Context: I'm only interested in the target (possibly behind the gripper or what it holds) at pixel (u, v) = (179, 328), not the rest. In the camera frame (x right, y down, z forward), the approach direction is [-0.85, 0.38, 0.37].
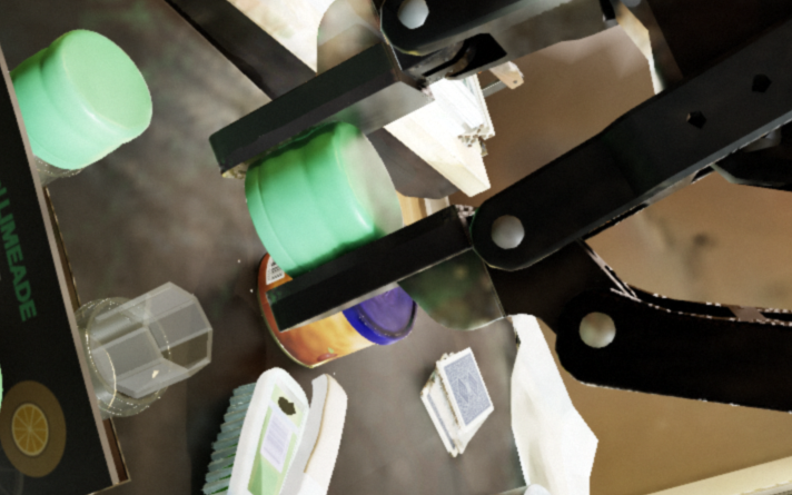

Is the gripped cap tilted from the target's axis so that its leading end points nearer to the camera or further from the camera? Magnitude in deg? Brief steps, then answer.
Leading end at [285, 221]
10 mm back along its center line: [331, 200]
If it were straight, that would be at [329, 200]
The difference has a component of 1.7 px further from the camera
At about 2.37 px/mm, that's 1.7 / 2.37 = 0.7 mm
Its rear end leans asin(0.7 / 10) = 4° that way, so its leading end points nearer to the camera
Answer: 4° nearer
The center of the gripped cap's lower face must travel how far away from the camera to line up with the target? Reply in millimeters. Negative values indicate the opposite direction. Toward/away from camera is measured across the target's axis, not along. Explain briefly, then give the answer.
Leading end at [285, 221], target at [179, 328]
Gap along the axis ≈ 34.2 mm
Pushed straight on, it lands at [150, 287]
Its miss has a component of 8.3 px nearer to the camera
Scale that way ≈ 3.28 px/mm
Offset = 8.3 / 3.28 = 2.5 mm
Answer: 2.5
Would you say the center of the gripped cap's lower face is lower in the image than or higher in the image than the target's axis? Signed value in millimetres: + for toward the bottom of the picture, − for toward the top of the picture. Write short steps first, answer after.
Leading end at [285, 221], target at [179, 328]
Gap along the axis ≈ 34.2 mm
Pushed straight on, it lands at [150, 287]
Its miss has a component of 49.6 px toward the top of the picture
Scale that way ≈ 4.92 px/mm
Offset = 49.6 / 4.92 = 10.1 mm
Answer: -10.1
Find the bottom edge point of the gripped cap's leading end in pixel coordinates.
[314, 283]
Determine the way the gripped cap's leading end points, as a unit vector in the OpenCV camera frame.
[-0.87, 0.38, 0.30]
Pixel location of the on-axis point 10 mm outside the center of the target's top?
[216, 311]
